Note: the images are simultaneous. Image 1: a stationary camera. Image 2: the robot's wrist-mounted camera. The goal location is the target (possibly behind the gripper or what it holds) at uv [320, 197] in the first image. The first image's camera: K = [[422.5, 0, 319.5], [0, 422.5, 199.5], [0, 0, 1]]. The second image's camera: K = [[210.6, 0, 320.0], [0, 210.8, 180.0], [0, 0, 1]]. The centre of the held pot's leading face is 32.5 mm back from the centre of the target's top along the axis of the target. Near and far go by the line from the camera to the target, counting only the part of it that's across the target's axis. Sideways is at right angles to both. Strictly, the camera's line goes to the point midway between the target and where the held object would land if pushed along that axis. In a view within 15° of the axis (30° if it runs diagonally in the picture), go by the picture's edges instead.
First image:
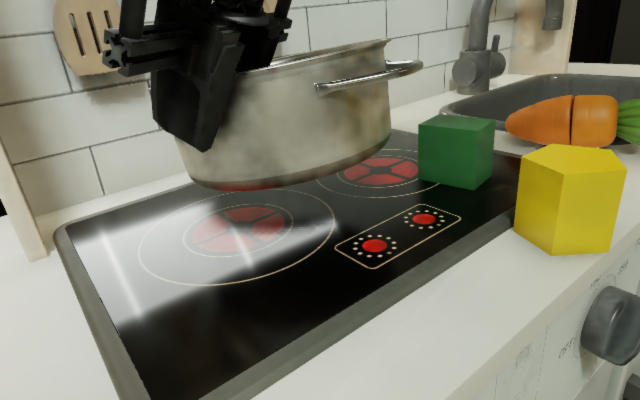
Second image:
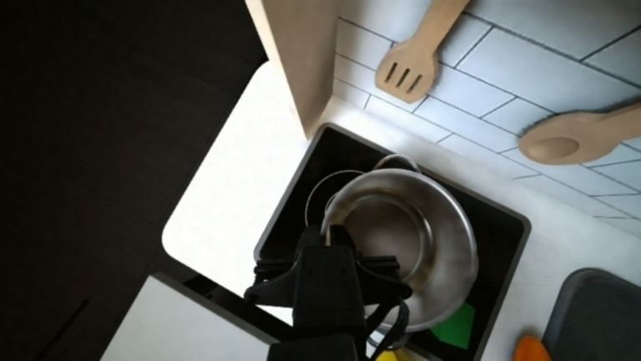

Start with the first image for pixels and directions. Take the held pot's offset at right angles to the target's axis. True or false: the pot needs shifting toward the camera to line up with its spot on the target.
False

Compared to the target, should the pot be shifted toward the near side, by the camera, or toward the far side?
Toward the far side, 17 mm.

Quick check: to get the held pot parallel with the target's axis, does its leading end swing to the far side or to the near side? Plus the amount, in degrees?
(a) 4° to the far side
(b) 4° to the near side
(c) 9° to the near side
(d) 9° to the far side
a

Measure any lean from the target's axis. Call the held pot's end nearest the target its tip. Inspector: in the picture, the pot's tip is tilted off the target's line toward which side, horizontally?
Right

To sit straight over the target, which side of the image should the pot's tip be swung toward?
Left

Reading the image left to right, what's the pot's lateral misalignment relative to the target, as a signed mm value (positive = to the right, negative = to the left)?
-14 mm

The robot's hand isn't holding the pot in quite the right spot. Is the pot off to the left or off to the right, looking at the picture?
It's off to the left.

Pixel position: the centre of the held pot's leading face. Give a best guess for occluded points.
(292, 159)

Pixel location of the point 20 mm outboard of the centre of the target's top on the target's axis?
(317, 167)

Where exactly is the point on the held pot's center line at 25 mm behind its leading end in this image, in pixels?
(282, 115)

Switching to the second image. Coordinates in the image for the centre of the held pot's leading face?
(379, 240)

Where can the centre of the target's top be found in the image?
(391, 240)

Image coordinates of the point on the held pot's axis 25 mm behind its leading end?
(387, 241)

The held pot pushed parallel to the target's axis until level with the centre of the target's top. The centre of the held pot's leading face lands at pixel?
(372, 236)

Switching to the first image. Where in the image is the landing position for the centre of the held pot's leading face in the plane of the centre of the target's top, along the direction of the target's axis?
(299, 212)

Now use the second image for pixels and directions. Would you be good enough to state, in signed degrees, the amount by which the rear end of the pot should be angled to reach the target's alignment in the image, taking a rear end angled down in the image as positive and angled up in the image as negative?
+7°

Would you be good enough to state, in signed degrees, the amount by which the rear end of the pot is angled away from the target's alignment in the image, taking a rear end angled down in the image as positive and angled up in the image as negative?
-7°
